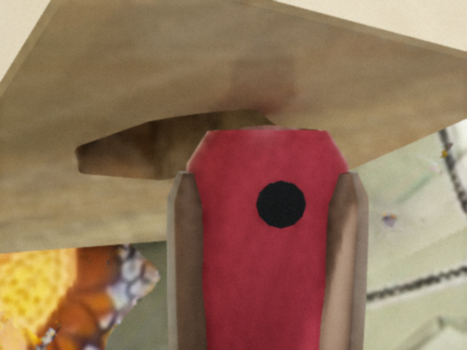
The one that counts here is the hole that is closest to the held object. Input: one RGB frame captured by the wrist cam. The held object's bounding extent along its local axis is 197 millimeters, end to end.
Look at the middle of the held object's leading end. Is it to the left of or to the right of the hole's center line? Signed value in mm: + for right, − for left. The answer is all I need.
15.0

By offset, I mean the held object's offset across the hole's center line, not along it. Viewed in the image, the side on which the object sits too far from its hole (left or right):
Right

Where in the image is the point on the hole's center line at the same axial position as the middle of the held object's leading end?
(181, 170)

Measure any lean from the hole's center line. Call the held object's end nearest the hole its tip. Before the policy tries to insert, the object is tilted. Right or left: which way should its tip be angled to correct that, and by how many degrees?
Left, 12 degrees

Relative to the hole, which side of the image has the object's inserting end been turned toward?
Right

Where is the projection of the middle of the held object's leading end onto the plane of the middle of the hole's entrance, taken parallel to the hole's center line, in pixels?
(262, 101)

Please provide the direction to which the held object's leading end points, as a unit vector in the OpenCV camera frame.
[0.01, -1.00, -0.05]

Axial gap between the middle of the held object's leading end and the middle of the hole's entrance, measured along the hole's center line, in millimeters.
3.8 mm

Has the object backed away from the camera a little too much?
No

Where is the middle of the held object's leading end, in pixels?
(267, 125)

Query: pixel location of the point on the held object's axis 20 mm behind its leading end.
(266, 258)

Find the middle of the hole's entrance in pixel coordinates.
(177, 150)

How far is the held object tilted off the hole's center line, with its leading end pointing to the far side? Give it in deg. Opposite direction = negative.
-18

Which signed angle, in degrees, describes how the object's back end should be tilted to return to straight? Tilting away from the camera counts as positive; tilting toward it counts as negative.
-18°
